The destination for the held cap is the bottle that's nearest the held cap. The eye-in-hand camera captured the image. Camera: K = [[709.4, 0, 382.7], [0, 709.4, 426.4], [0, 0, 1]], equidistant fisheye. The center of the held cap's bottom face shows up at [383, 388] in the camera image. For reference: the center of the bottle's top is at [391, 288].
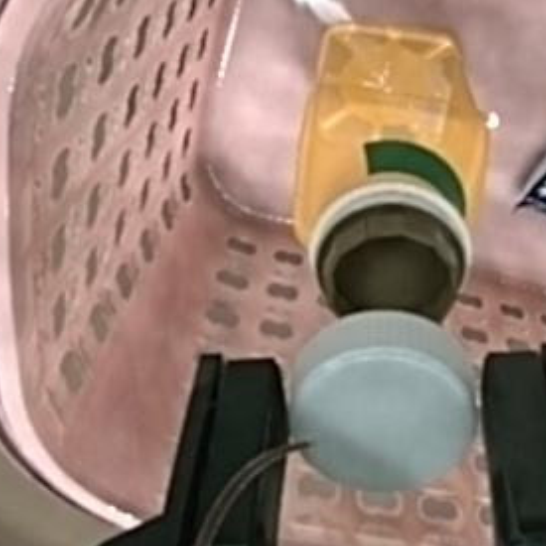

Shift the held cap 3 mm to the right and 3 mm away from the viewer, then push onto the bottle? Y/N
No. That move goes the wrong way. Tilt the held cap's tail end 5 deg away from the viewer, pivoting on its leading end. Shift the held cap 3 mm to the right and 3 mm toward the viewer. Then guide it straight on.
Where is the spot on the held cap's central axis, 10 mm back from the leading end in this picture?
[383, 419]
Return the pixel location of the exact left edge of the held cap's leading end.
[291, 391]
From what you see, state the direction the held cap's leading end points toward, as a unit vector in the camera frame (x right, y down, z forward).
[0.00, -0.66, 0.75]
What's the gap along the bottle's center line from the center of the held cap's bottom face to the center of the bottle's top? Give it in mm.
32 mm
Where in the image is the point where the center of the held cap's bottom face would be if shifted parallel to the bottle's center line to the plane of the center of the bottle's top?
[381, 298]
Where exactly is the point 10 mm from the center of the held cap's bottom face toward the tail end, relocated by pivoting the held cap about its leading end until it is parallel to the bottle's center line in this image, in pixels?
[383, 423]
